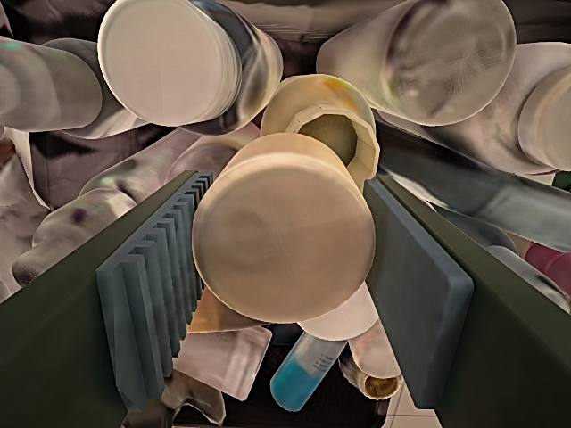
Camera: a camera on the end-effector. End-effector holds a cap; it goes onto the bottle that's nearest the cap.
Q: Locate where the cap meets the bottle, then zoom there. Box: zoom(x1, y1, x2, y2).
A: zoom(150, 10, 470, 330)
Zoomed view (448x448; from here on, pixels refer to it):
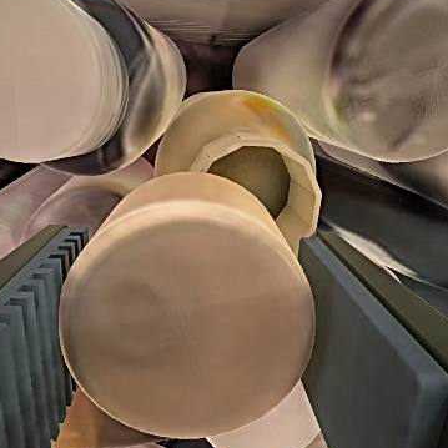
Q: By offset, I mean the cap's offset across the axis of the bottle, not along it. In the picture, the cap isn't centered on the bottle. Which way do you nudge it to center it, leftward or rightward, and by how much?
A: Rightward, 17.8 mm
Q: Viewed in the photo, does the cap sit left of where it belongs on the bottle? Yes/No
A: Yes
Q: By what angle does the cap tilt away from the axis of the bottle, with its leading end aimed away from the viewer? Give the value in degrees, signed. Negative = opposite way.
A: 1
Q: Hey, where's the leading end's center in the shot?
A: (190,266)
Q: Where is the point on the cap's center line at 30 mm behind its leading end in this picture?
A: (190,331)
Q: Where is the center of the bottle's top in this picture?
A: (254,209)
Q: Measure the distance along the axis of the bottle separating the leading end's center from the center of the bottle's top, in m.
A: 0.0209 m
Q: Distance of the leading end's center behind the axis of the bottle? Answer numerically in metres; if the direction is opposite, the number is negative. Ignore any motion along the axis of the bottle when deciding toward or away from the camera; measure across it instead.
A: 0.0020
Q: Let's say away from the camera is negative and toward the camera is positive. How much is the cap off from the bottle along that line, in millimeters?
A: -2.0 mm
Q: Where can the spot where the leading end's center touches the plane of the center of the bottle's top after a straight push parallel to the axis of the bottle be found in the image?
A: (189,238)
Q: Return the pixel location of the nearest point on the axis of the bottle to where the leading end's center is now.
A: (268,232)
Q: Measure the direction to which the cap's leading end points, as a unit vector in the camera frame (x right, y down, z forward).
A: [0.00, -0.37, 0.93]
